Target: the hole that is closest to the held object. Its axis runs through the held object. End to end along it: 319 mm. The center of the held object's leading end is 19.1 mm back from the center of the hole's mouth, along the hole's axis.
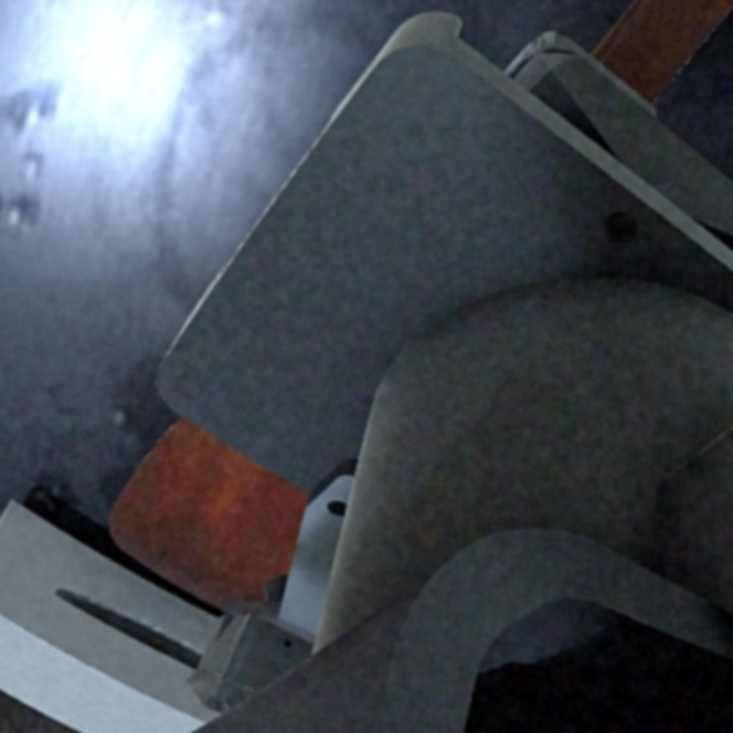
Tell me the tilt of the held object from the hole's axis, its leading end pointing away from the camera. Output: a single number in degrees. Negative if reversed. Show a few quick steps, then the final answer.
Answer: If it were straight, the held object would be seen about 39° from end-on
It's seen about 44° from end-on
Its rear end leans 44 - 39 = 5° away from the camera, so its leading end points towards the camera
=> -5

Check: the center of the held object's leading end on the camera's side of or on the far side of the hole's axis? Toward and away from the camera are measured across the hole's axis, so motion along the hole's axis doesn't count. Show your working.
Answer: Leading end at (197, 597), hole at (167, 643)
Gap along the axis ≈ 19.1 mm
Pushed straight in, it lands at (175, 623)
Its miss has a component of 20.6 px away from the camera
Scale that way ≈ 2.37 px/mm
Offset = 20.6 / 2.37 = 8.7 mm
=> far side

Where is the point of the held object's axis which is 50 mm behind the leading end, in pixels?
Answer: (275, 503)

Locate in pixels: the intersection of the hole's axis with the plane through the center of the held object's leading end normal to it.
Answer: (190, 618)

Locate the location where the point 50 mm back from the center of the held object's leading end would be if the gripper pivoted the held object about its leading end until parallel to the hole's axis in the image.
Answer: (269, 512)
